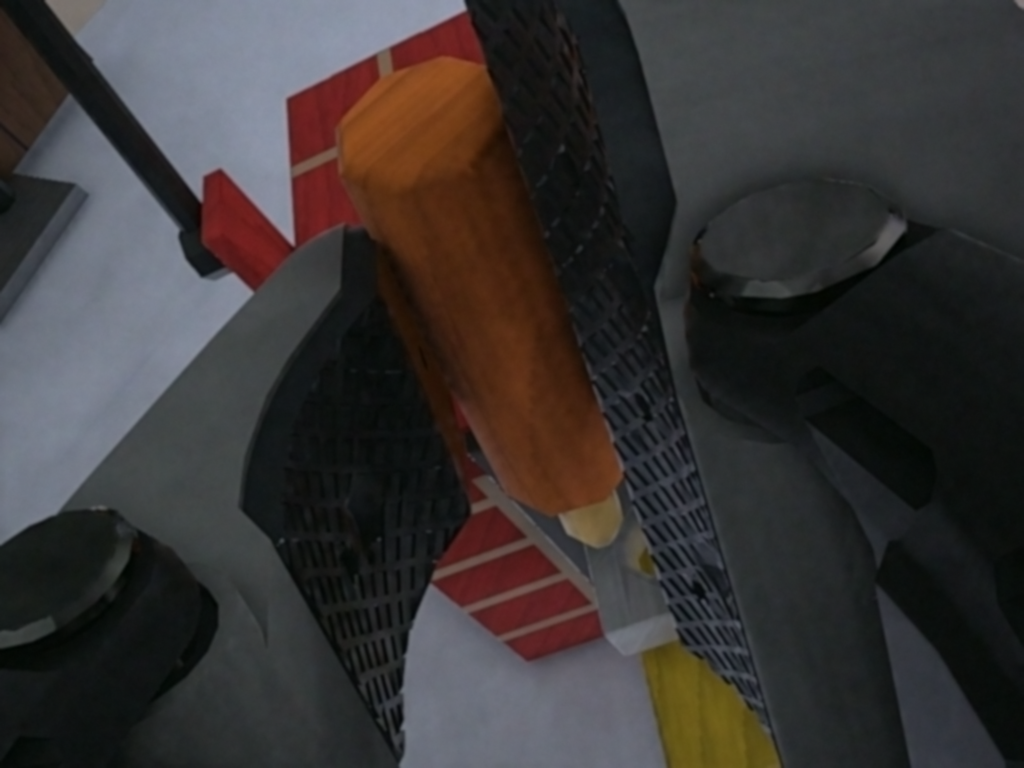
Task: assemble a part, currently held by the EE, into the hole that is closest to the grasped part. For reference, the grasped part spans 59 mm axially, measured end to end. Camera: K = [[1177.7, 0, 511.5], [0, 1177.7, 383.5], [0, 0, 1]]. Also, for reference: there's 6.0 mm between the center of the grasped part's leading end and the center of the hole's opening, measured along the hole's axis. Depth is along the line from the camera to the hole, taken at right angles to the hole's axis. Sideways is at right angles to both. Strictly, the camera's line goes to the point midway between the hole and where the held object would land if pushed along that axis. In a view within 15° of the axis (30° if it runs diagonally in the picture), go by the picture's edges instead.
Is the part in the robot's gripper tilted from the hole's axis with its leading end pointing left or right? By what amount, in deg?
Left, 9 degrees
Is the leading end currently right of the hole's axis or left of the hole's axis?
Left
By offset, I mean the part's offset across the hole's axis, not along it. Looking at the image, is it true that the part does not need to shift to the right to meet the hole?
No
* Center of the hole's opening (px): (653, 539)
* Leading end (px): (601, 535)
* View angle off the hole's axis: 30 degrees
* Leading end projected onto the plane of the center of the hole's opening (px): (619, 556)
